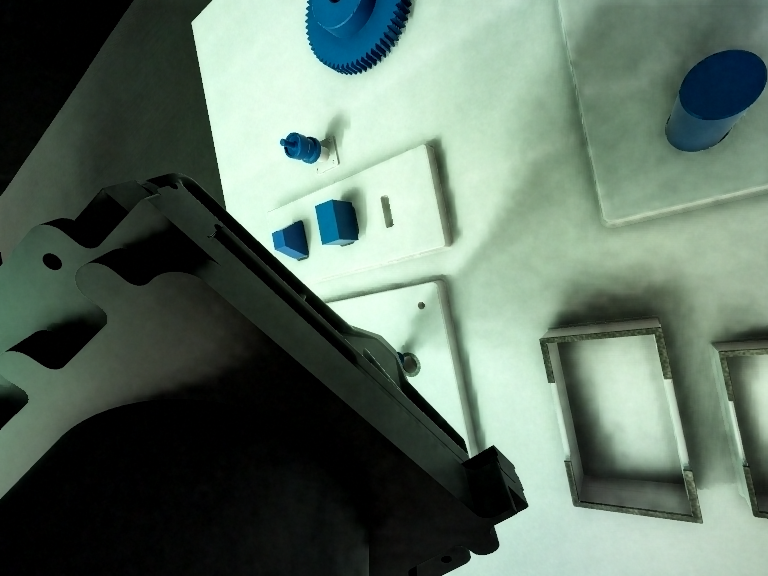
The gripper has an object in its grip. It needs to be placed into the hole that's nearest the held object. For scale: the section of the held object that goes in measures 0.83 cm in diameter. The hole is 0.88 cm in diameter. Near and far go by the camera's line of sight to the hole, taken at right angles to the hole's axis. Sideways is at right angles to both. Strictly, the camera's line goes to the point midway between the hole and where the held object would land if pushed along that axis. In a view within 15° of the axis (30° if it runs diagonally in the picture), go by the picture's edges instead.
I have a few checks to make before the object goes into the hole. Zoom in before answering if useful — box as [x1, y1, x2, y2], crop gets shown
[360, 310, 460, 410]
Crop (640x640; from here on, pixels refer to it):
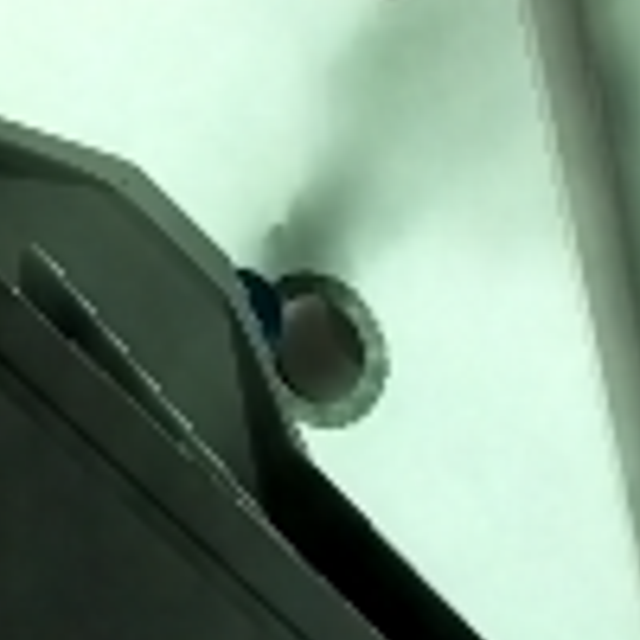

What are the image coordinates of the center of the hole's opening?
(316, 350)

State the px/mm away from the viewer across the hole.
10.4

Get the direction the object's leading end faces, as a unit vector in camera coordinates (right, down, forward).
[0.44, 0.17, 0.88]

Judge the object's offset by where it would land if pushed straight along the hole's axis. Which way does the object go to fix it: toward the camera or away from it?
Toward the camera, 2.5 mm.

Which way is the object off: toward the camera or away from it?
Away from the camera, 2.5 mm.

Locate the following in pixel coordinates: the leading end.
(236, 318)

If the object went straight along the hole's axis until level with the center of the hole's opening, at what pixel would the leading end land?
(264, 304)

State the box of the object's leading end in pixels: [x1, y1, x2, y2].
[189, 265, 284, 370]
